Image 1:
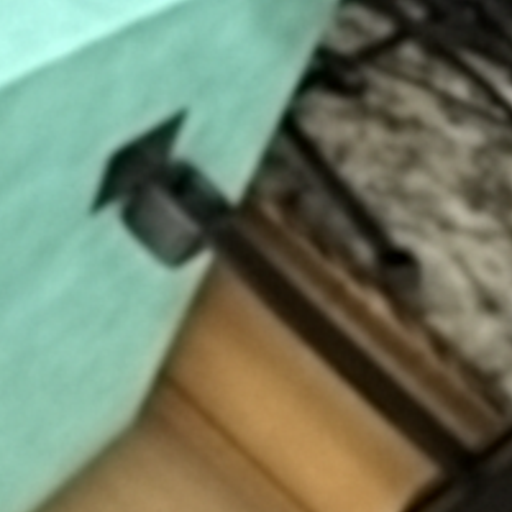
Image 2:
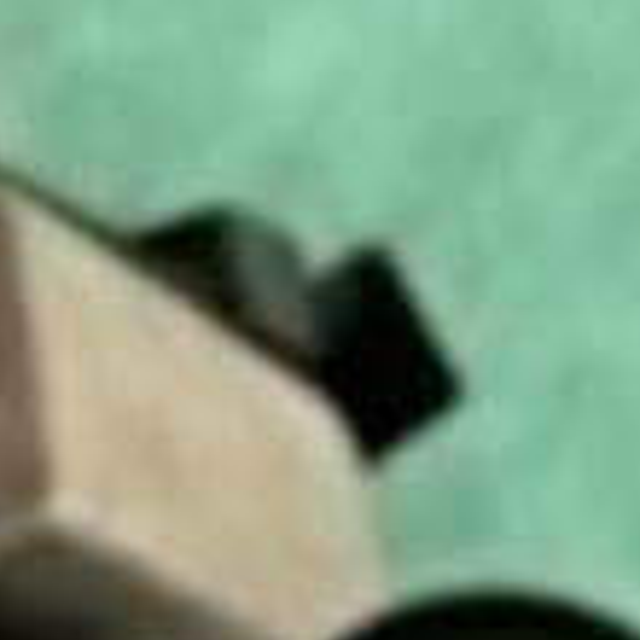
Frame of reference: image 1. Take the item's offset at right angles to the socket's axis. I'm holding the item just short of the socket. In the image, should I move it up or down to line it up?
up
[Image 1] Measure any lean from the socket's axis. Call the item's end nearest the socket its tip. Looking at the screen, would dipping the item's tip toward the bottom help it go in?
Yes
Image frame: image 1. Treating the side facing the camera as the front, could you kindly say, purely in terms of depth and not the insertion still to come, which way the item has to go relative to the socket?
Toward the front
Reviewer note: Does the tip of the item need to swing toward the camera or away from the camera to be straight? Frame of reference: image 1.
The tip needs to swing 2° away from the camera.
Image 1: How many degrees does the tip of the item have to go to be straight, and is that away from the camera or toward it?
2°, away from the camera
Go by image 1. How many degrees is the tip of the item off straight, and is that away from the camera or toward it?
2°, toward the camera
